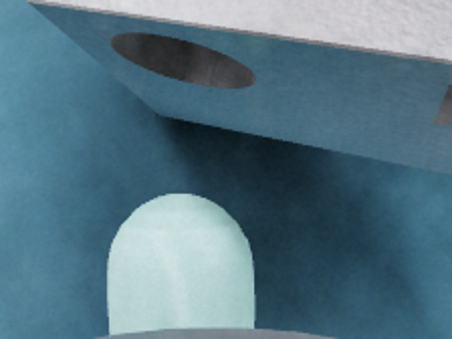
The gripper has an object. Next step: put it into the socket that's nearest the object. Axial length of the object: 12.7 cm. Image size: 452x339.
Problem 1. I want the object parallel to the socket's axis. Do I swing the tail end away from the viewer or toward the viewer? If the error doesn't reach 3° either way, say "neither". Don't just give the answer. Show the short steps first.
If it were straight, the object would be seen about 86° from end-on
It's seen about 92° from end-on
Its tail end leans 92 - 86 = 6° away from the viewer, so its leading end points toward the viewer
=> Toward
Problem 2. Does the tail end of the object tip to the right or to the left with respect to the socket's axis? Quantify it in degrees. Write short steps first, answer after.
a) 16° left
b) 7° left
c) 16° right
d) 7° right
Leading end at (178, 193)
20 mm back along its center line: (180, 284)
If it were straight, that would be at (154, 282)
The difference has a component of 25.8 px to the right
At about 4.57 px/mm, that's 25.8 / 4.57 = 5.6 mm
Its tail end leans asin(5.6 / 20) = 16° that way, so its leading end points to the left
=> c
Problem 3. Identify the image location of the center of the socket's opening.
(182, 62)
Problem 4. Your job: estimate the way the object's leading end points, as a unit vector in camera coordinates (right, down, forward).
[-0.02, -1.00, 0.08]
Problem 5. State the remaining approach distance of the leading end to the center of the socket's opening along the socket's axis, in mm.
28.7 mm
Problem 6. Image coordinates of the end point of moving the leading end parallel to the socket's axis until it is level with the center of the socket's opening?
(210, 73)
